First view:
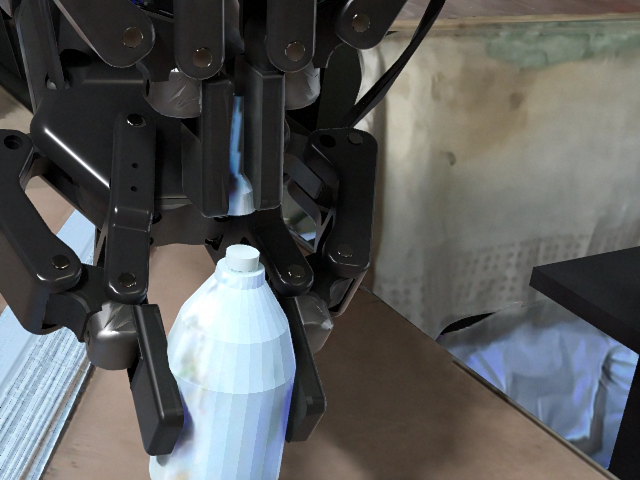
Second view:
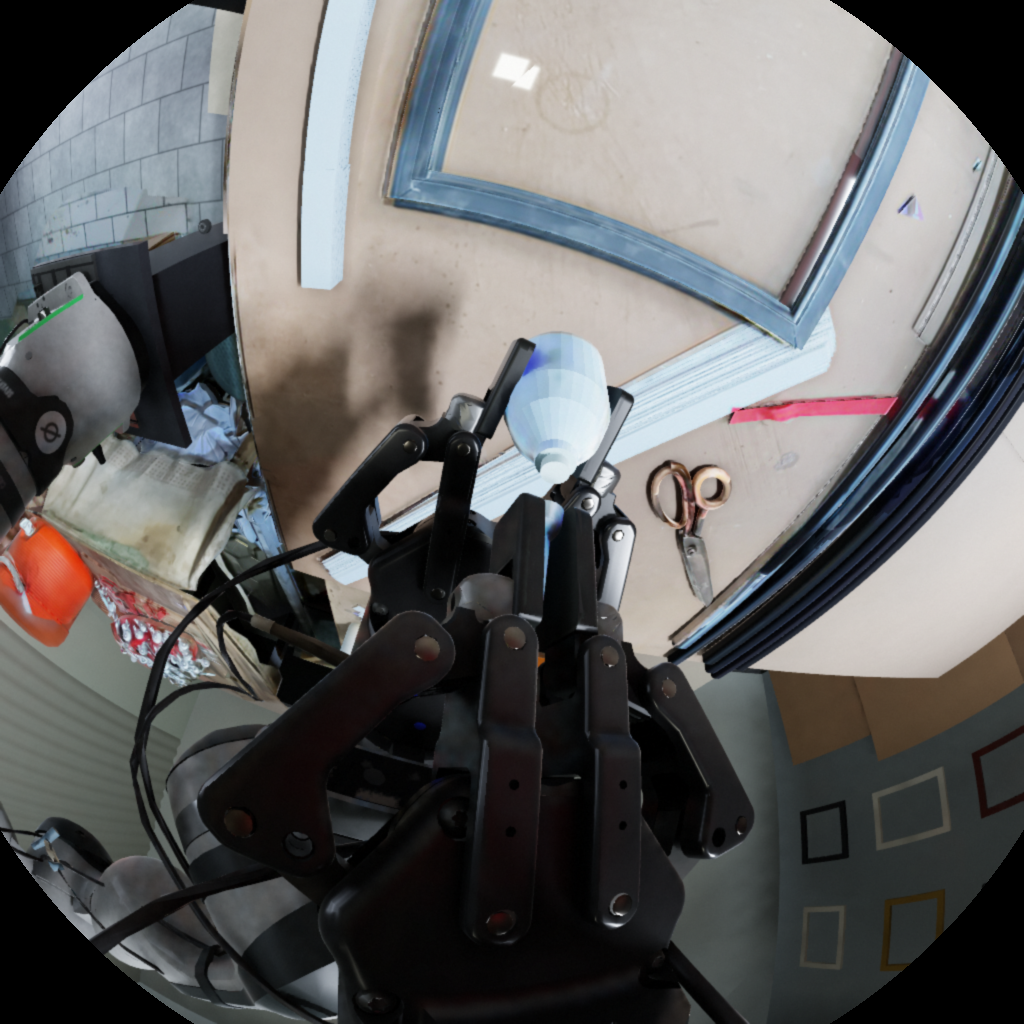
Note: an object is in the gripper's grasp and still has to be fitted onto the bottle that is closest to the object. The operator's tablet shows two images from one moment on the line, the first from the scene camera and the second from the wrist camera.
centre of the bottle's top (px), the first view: [243, 251]
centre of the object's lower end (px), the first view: [232, 206]
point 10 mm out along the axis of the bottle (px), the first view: [247, 217]
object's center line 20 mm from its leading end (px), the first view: [237, 136]
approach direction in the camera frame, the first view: [-0.14, 0.90, 0.40]
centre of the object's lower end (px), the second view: [543, 514]
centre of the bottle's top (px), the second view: [555, 473]
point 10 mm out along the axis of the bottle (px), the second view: [553, 496]
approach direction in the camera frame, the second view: [0.11, -0.72, 0.69]
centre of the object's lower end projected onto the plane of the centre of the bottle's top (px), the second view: [544, 492]
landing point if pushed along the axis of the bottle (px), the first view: [228, 238]
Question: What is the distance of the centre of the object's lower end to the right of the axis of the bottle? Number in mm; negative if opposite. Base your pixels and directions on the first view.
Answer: -4.3
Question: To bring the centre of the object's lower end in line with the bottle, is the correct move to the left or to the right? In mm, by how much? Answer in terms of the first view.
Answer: 4.3 mm right
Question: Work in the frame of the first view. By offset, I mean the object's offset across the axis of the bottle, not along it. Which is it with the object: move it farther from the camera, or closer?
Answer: Move it closer to the camera, 7.5 mm.
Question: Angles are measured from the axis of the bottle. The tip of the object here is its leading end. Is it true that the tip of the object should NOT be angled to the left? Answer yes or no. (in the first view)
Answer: no
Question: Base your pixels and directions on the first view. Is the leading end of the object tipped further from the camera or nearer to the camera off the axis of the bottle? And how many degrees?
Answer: 2° nearer
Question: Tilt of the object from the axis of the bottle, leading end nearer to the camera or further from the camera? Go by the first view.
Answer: nearer
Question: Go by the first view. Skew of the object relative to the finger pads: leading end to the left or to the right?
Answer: left
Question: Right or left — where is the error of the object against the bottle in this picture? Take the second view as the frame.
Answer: Left
